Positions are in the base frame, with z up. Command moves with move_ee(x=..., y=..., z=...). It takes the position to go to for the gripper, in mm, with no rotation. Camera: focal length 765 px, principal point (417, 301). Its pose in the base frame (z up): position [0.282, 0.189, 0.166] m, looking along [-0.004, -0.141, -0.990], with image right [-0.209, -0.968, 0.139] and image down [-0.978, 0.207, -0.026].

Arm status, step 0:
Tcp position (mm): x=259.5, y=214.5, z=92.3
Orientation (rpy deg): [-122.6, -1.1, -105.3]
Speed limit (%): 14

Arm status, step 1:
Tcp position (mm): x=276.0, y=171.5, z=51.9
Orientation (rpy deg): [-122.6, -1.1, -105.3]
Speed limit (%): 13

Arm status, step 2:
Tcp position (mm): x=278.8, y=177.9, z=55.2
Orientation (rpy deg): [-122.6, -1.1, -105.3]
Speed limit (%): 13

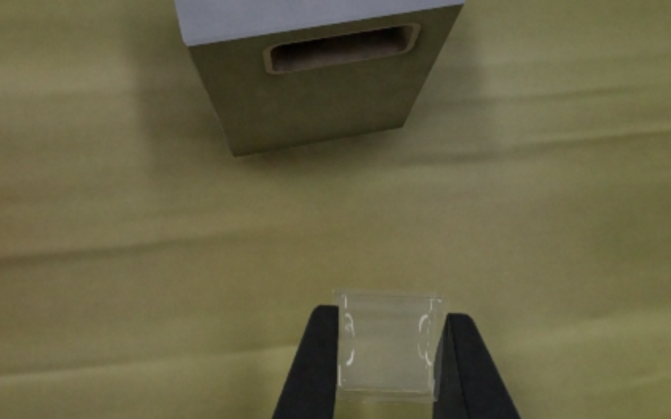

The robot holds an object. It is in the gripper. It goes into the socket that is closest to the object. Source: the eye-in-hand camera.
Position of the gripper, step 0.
x=259.5, y=214.5, z=92.3
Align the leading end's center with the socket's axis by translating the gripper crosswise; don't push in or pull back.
move_ee(x=278.8, y=177.6, z=56.1)
